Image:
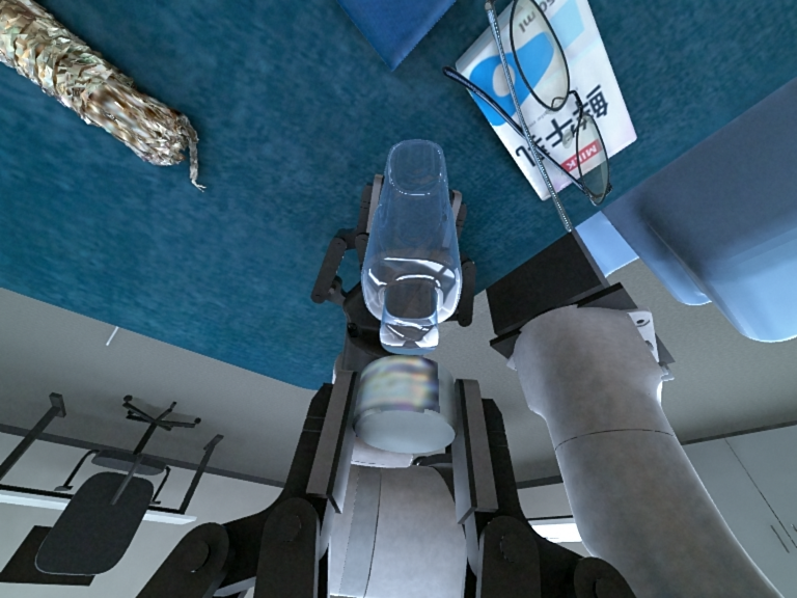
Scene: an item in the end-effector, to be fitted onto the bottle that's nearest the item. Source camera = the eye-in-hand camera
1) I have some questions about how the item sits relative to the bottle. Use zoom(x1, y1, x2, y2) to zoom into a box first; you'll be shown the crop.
zoom(290, 240, 540, 490)
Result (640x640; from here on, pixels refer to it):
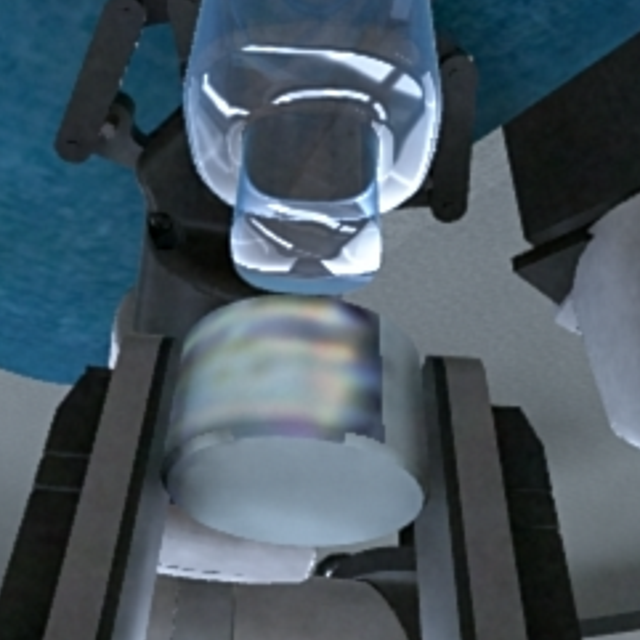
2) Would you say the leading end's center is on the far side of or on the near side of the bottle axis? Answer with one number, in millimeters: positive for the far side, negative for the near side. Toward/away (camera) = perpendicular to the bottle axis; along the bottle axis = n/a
-7
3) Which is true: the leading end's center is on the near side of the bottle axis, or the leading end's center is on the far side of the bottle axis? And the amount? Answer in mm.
near side, 7 mm
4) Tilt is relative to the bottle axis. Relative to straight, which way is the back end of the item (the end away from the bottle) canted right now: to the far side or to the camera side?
Camera side
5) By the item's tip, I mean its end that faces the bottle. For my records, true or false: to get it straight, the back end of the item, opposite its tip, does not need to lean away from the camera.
False
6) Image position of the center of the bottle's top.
[305, 253]
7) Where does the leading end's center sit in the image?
[300, 366]
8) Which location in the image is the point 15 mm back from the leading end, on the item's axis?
[295, 472]
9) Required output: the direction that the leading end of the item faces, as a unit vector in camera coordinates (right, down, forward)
[0.06, -0.69, 0.72]
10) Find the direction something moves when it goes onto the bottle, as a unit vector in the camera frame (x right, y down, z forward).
[0.06, -0.73, 0.68]
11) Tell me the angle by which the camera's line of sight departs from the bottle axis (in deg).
55°
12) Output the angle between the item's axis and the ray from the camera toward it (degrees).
60°
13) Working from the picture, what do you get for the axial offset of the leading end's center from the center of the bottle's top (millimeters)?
24 mm
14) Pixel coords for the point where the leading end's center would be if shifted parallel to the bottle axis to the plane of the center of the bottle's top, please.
[306, 228]
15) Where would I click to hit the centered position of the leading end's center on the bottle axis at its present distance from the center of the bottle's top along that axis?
[299, 388]
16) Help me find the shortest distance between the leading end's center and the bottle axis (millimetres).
7 mm
